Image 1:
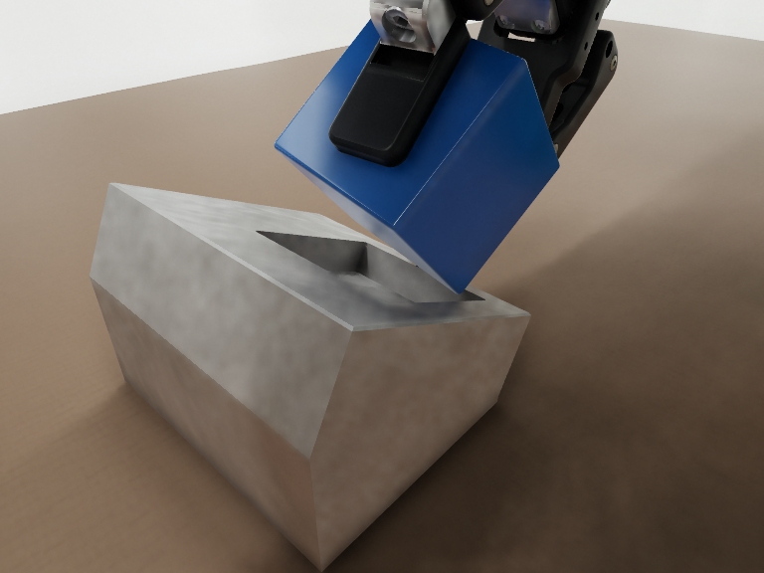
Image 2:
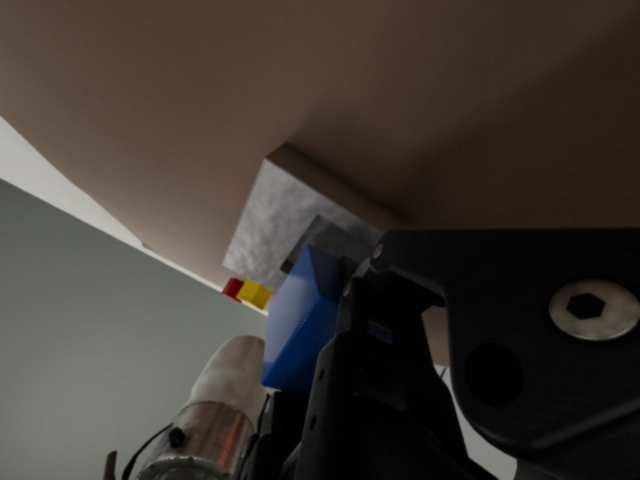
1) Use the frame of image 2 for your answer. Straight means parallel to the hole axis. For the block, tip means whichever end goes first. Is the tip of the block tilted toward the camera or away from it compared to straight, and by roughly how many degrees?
Away from the camera, 16°

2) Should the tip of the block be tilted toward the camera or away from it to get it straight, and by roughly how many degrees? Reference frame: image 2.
Toward the camera, 16°

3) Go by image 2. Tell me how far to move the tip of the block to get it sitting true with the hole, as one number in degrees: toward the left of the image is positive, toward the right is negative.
-16°

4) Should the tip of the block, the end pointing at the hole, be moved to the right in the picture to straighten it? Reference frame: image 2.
Yes

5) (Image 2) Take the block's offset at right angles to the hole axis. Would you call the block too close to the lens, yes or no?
No

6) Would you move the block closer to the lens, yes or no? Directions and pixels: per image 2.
Yes

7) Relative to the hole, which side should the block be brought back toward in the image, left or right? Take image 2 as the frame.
Right
